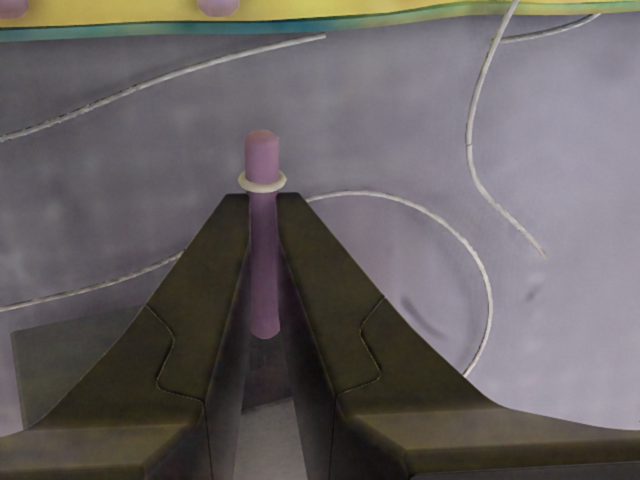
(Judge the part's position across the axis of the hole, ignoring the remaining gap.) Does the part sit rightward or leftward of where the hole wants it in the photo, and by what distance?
Rightward, 4.2 mm
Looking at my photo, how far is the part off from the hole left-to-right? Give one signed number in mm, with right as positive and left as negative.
+4.2 mm
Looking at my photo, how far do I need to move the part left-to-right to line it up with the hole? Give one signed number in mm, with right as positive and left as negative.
-4.2 mm
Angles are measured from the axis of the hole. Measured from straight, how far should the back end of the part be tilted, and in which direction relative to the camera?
7°, away from the camera
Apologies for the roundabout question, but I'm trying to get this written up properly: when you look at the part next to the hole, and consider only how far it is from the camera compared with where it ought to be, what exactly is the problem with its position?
It's too far from the camera
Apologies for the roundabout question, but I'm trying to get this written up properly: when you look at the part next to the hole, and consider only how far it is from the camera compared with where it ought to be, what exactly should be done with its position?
Move it closer to the camera
